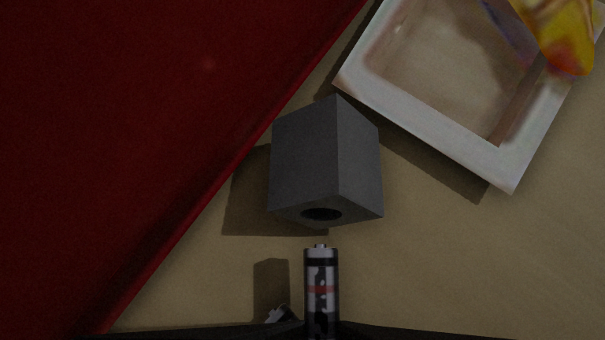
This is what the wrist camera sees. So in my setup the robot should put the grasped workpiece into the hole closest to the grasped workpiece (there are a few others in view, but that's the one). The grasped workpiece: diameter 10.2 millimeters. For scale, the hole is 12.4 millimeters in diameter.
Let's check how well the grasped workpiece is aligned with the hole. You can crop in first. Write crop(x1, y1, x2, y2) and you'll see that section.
crop(230, 160, 410, 340)
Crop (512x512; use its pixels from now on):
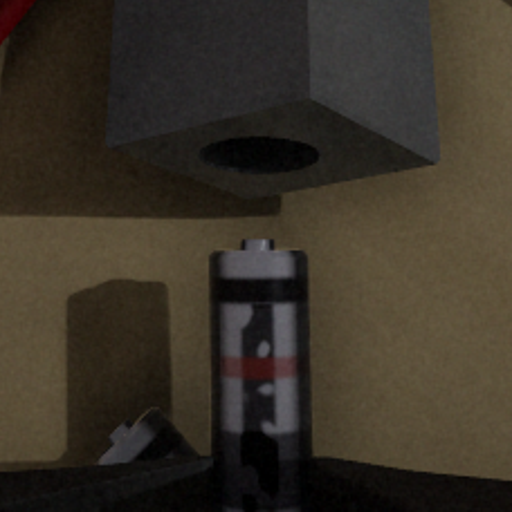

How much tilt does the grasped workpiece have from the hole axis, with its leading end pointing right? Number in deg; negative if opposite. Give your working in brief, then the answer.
Leading end at x=257, y=239
20 mm back along its center line: x=261, y=443
If it were straight, that would be at x=258, y=448
The difference has a component of 3.6 px right
At about 10.31 px/mm, that's 3.6 / 10.31 = 0.3 mm
Its back end leans asin(0.3 / 20) = 1° that way, so its leading end points left
So: -1

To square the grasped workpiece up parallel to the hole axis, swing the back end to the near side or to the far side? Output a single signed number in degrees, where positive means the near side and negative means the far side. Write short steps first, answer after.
If it were straight, the grasped workpiece would be seen about 77° from end-on
It's seen about 92° from end-on
Its back end leans 92 - 77 = 15° to the far side, so its leading end points to the near side
So: 15

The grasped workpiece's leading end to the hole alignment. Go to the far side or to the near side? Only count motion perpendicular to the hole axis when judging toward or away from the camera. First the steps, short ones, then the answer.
Leading end at x=257, y=239, hole at x=258, y=156
Gap along the axis ≈ 7.9 mm
Pushed straight in, it lands at x=257, y=166
Its miss has a component of 9.8 px to the far side
Scale that way ≈ 2.87 px/mm
Offset = 9.8 / 2.87 = 3.4 mm
So: Near side
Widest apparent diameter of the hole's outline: 121 px
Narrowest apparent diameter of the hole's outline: 37 px
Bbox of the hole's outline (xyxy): [198, 137, 319, 173]
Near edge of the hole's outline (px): x=258, y=136
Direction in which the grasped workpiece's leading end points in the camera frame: [-0.01, -0.99, 0.16]
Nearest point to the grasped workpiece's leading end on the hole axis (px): x=259, y=231
